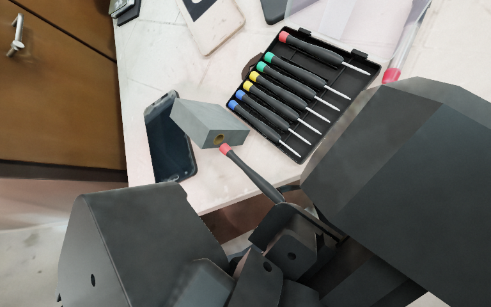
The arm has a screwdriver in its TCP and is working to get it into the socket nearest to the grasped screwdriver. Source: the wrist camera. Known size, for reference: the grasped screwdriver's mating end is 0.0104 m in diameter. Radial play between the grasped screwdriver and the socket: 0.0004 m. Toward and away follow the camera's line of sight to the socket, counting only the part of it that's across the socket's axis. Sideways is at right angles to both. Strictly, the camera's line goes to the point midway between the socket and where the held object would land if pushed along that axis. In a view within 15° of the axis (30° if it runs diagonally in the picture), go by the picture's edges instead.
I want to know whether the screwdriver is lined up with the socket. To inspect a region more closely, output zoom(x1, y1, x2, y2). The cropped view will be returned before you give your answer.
zoom(180, 110, 280, 210)
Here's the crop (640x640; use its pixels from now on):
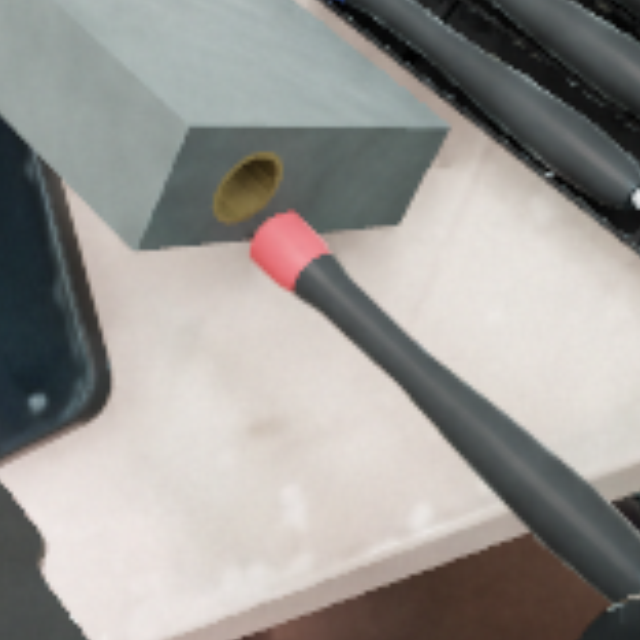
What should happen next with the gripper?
Move the screwdriver 2.9 mm toward the top of the picture and 8.8 mm toward the viewer. Then guide it straight in.
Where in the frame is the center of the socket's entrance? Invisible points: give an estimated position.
(248, 188)
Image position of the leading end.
(271, 235)
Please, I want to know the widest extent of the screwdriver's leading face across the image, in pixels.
65 px
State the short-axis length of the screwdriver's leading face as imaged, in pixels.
34 px
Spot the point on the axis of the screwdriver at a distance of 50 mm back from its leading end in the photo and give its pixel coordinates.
(488, 439)
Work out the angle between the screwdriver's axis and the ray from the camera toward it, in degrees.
58 deg
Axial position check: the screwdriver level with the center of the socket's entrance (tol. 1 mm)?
no
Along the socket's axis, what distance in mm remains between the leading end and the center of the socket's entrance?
3.5 mm
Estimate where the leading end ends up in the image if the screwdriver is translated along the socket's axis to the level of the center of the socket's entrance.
(258, 222)
